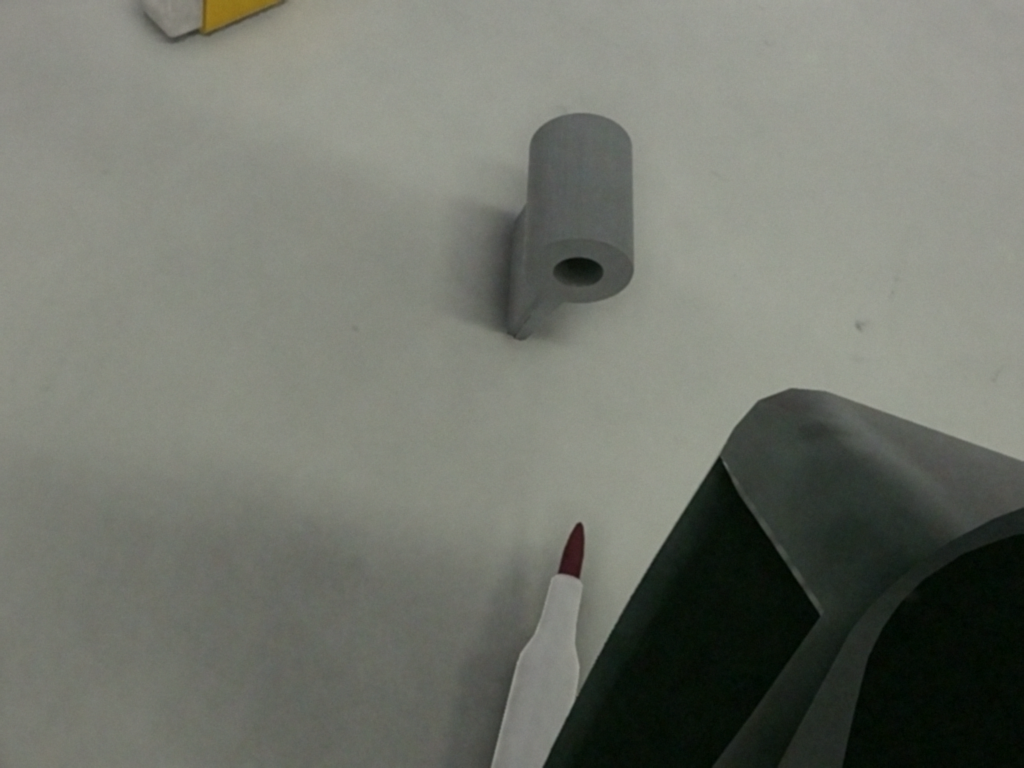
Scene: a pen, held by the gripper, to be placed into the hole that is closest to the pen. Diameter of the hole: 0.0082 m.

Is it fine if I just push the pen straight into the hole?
No. Swing the pen's rear end 11 degrees right, pivoting on its leading end. Shift the pen 9.9 mm closer to the camera. Then guide it straight in.
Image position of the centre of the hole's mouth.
[578, 272]
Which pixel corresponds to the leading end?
[580, 522]
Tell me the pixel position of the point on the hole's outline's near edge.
[578, 257]
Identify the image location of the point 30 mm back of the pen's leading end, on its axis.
[535, 725]
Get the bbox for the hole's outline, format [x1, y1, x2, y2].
[553, 257, 603, 287]
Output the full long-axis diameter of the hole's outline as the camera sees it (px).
50 px
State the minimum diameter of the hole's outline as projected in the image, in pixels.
30 px
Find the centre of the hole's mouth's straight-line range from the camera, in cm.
15.6 cm
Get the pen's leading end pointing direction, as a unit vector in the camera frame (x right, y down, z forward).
[0.24, -0.85, 0.46]
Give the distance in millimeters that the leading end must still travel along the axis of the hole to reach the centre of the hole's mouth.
39.0 mm
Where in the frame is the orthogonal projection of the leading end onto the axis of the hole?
[574, 496]
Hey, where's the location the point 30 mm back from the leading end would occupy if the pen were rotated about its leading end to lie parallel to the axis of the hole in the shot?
[577, 730]
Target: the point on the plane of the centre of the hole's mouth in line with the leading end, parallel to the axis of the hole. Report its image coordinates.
[583, 306]
